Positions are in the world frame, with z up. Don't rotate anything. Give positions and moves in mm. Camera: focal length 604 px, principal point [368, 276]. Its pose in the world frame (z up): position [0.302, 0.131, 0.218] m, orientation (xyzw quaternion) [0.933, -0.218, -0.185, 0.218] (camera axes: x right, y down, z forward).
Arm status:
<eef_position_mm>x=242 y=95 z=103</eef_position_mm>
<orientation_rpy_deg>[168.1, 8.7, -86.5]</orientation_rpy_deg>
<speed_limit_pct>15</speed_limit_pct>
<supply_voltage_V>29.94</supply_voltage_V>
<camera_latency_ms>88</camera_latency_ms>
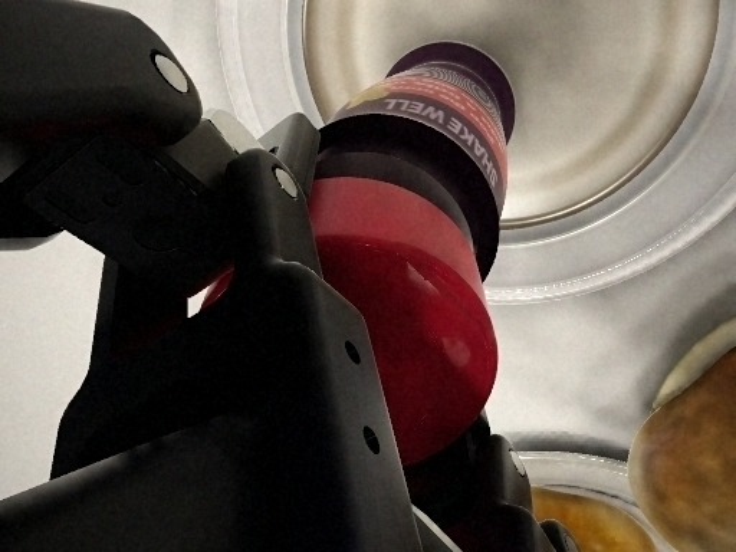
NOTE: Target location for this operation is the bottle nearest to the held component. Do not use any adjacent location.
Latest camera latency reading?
88 ms

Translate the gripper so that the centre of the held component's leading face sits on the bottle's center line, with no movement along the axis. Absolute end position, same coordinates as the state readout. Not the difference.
x=245 y=98 z=103

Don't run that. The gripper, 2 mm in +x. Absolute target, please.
x=244 y=95 z=103
